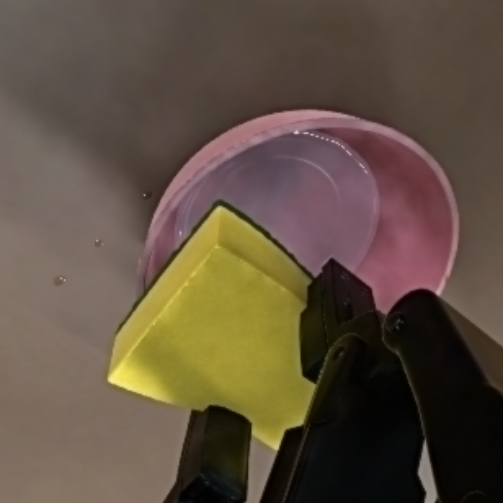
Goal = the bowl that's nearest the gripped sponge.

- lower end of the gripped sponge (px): [271, 326]
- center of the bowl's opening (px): [306, 285]
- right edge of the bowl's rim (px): [453, 222]
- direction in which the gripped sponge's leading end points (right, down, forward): [-0.09, -0.63, 0.77]
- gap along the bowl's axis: 11.0 mm
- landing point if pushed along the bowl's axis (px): [264, 309]
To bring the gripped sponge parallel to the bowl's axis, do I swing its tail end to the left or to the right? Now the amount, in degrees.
right, 8°
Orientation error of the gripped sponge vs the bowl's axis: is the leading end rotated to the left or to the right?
right
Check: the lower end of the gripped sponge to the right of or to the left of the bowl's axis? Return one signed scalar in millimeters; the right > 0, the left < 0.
-19.7
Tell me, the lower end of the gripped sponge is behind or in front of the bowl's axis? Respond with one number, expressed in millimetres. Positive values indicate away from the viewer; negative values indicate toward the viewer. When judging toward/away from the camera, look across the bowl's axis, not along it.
3.3
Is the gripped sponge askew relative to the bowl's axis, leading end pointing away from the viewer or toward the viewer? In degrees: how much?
away, 5°
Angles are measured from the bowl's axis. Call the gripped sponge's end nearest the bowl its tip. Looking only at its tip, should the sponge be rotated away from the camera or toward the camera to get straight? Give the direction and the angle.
Toward the camera, 5°
